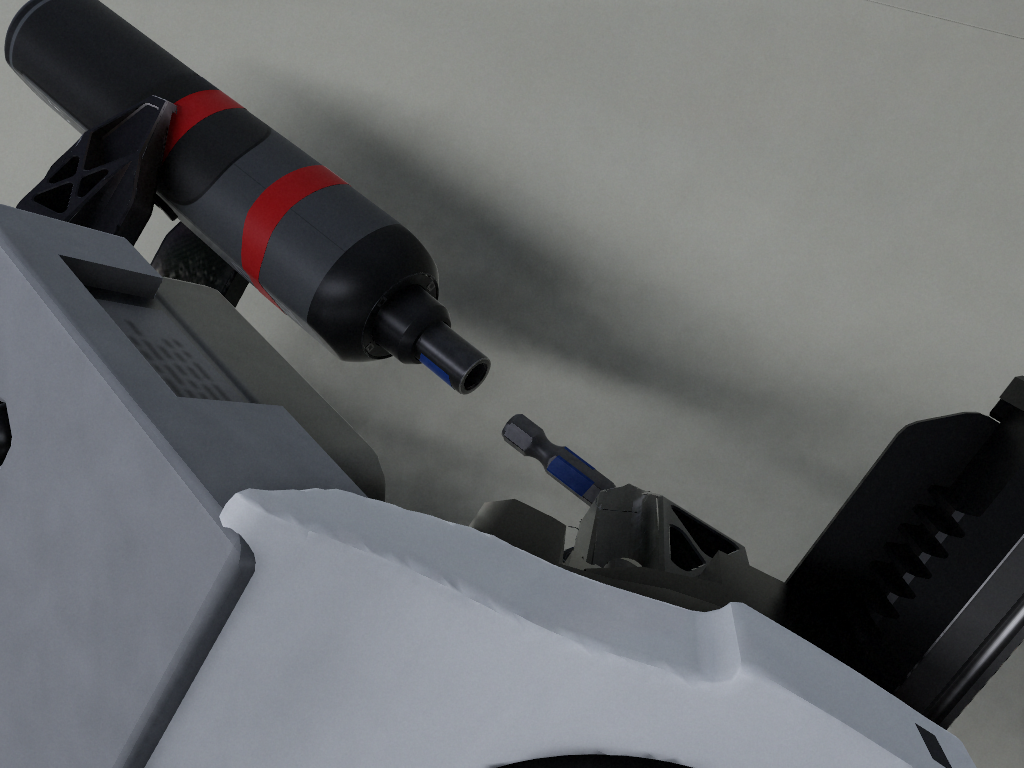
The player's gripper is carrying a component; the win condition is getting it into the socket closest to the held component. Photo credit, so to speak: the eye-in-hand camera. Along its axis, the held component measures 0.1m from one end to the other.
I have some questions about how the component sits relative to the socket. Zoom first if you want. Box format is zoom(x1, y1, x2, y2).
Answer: zoom(390, 350, 610, 570)
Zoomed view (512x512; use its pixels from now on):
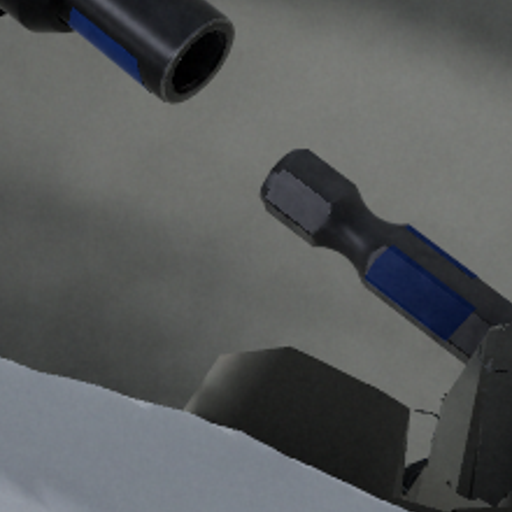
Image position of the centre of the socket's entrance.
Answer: (199, 62)
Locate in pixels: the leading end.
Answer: (277, 172)
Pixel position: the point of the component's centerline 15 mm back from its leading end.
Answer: (405, 270)
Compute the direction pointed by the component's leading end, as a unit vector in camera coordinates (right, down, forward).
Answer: [-0.77, -0.57, 0.28]
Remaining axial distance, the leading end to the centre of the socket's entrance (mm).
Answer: 14.7 mm
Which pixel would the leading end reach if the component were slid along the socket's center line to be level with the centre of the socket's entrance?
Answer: (165, 81)
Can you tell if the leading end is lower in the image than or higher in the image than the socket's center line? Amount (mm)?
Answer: 3.4 mm lower
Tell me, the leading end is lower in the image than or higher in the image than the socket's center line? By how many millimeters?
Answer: 3.4 mm lower
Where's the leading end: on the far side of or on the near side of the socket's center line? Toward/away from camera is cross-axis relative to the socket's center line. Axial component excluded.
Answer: near side
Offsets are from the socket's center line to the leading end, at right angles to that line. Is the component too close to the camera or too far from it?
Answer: Too close
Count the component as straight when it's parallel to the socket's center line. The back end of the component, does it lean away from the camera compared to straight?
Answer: Yes
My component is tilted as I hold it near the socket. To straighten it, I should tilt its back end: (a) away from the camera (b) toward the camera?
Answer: b
